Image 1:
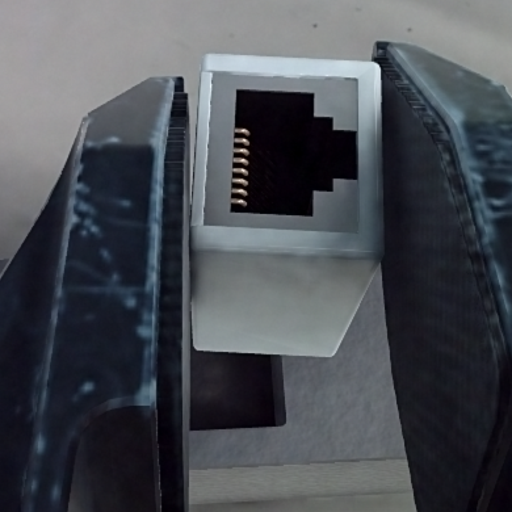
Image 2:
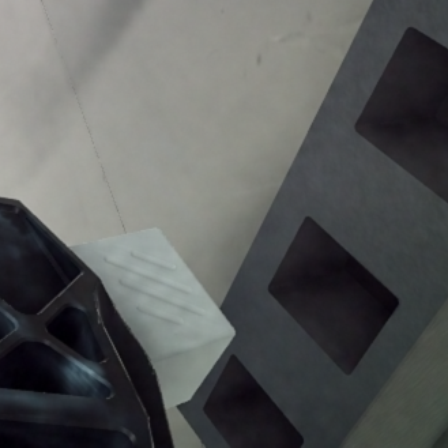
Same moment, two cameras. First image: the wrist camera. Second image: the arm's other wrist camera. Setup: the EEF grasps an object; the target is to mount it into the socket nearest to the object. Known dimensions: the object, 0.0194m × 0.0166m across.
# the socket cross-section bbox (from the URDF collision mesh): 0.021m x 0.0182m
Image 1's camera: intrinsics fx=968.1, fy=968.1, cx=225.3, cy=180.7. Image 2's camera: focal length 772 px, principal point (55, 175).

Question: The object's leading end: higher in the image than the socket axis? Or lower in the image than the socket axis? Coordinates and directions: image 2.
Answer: Higher
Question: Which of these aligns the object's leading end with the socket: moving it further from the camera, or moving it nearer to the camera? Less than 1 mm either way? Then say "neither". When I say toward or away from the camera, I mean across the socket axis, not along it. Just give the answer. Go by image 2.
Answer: Further
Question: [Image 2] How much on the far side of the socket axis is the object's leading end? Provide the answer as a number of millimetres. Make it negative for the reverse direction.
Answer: -3.4
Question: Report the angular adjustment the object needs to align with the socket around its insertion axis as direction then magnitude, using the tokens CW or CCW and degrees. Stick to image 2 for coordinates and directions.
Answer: CCW 5.7
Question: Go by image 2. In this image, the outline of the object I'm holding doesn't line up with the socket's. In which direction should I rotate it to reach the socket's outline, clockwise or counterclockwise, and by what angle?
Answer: Counterclockwise, 5.7°.
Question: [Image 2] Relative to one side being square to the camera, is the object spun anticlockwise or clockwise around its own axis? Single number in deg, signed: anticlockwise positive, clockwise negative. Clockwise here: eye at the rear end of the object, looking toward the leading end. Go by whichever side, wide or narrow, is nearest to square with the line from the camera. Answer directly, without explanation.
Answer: +28.4
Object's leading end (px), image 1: (266, 276)
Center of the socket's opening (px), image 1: (221, 359)
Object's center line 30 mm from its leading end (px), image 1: (285, 172)
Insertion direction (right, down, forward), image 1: [-0.02, 0.42, 0.91]
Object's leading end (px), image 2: (175, 312)
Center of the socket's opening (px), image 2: (327, 294)
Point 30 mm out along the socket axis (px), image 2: (190, 336)
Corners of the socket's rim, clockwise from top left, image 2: (307, 213), (401, 301), (348, 377), (266, 289)
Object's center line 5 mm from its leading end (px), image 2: (147, 320)
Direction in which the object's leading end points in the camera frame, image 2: [0.85, -0.13, 0.51]
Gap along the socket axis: 33.9 mm
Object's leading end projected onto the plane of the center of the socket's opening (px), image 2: (334, 268)
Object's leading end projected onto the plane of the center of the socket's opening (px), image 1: (253, 349)
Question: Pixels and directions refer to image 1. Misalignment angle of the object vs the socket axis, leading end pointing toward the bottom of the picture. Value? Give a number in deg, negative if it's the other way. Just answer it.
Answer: -0.6
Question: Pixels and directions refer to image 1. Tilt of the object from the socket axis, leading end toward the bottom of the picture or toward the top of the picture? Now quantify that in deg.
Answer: Up, 0.6 degrees
